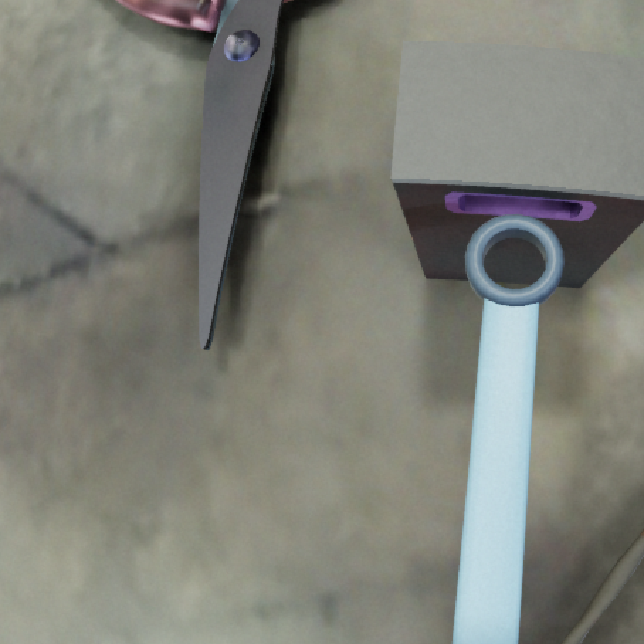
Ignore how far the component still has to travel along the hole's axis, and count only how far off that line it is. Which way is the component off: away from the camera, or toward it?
toward

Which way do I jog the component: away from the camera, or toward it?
away

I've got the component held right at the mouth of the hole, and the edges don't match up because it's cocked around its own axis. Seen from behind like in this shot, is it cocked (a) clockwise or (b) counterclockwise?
b

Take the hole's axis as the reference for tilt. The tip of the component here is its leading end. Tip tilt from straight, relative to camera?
6° away from the camera.

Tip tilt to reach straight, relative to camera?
6° toward the camera.
